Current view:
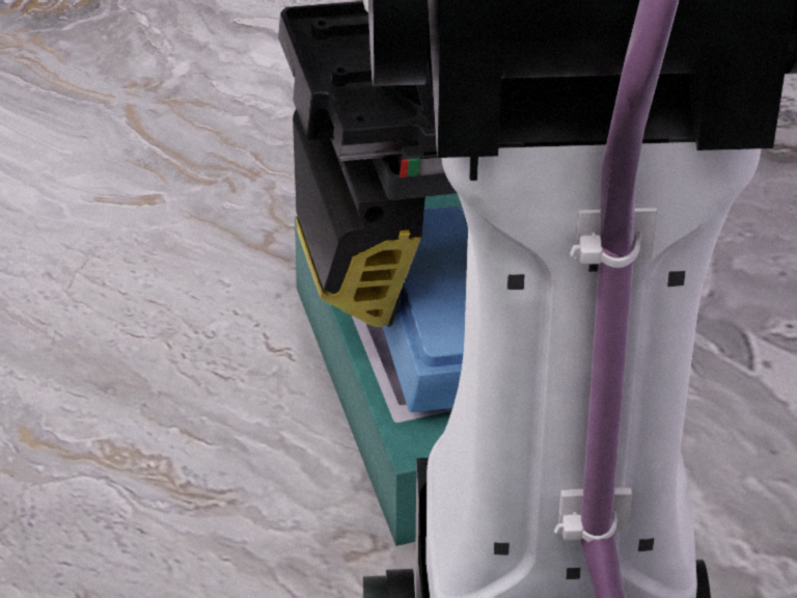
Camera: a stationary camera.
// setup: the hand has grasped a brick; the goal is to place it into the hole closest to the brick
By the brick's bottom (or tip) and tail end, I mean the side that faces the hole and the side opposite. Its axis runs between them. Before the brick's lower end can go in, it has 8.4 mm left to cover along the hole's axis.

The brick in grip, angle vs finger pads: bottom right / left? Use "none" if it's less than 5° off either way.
none

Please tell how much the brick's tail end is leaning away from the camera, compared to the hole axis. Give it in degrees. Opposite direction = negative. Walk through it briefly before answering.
If it were straight, the brick would be seen about 44° from end-on
It's seen about 40° from end-on
Its tail end leans 44 - 40 = 4° toward the camera, so its bottom points away from the camera
So: -4

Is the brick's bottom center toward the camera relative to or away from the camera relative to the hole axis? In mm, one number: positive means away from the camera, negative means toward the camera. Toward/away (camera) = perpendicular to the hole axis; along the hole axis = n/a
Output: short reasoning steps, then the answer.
Bottom at (432, 328), hole at (421, 322)
Gap along the axis ≈ 8.4 mm
Pushed straight in, it lands at (431, 346)
Its miss has a component of 24.4 px toward the camera
Scale that way ≈ 2.23 px/mm
Offset = 24.4 / 2.23 = 10.9 mm
So: -10.9

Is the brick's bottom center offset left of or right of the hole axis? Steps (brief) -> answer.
Bottom at (432, 328), hole at (421, 322)
Gap along the axis ≈ 8.4 mm
Pushed straight in, it lands at (431, 346)
Its miss has a component of 10.8 px right
Scale that way ≈ 3.12 px/mm
Offset = 10.8 / 3.12 = 3.5 mm
So: Right

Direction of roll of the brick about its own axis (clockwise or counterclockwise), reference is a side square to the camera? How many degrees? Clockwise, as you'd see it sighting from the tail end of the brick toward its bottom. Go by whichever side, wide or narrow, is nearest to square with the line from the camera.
Counterclockwise, 25°

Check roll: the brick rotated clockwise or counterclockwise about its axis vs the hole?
Clockwise

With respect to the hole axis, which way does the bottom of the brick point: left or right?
Left

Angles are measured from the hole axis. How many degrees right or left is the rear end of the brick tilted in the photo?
8° right.
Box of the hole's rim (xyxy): [341, 242, 504, 406]
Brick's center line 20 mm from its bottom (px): (441, 288)
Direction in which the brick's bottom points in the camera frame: [-0.14, 0.63, 0.76]
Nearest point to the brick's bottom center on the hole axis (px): (421, 303)
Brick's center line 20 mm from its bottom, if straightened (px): (433, 283)
